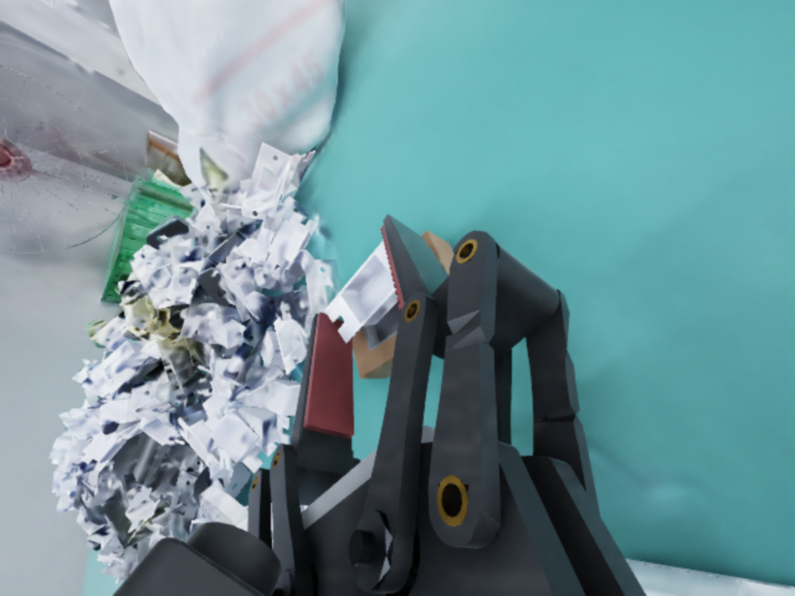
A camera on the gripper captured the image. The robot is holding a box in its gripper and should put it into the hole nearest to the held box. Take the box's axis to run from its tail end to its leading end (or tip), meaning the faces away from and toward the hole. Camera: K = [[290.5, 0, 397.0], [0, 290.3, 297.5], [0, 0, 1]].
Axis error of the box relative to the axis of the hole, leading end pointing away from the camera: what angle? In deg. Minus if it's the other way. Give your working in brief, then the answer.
Leading end at (382, 291)
10 mm back along its center line: (372, 290)
If it were straight, that would be at (369, 287)
The difference has a component of 2.7 px towards the camera
At about 1.21 px/mm, that's 2.7 / 1.21 = 2.2 mm
Its tail end leans asin(2.2 / 10) = 13° that way, so its leading end points away from the camera
=> 13
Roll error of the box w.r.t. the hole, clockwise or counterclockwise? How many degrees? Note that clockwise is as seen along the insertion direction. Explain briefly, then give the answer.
Across its leading end, its midline runs from (365, 310) to (401, 270)
Matched to the hole, that would run from (362, 305) to (404, 275)
So it's rolled about 12° counterclockwise
=> 12 degrees counterclockwise
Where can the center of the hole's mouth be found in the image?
(385, 315)
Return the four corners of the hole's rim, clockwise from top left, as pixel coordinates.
(361, 312), (399, 281), (413, 319), (371, 348)
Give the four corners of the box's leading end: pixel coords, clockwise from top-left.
(389, 256), (413, 285), (376, 324), (355, 295)
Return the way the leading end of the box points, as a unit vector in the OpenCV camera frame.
[0.51, 0.04, 0.86]
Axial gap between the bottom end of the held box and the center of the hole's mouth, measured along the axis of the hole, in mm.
5.8 mm
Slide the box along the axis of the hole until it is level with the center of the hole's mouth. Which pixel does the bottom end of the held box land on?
(389, 293)
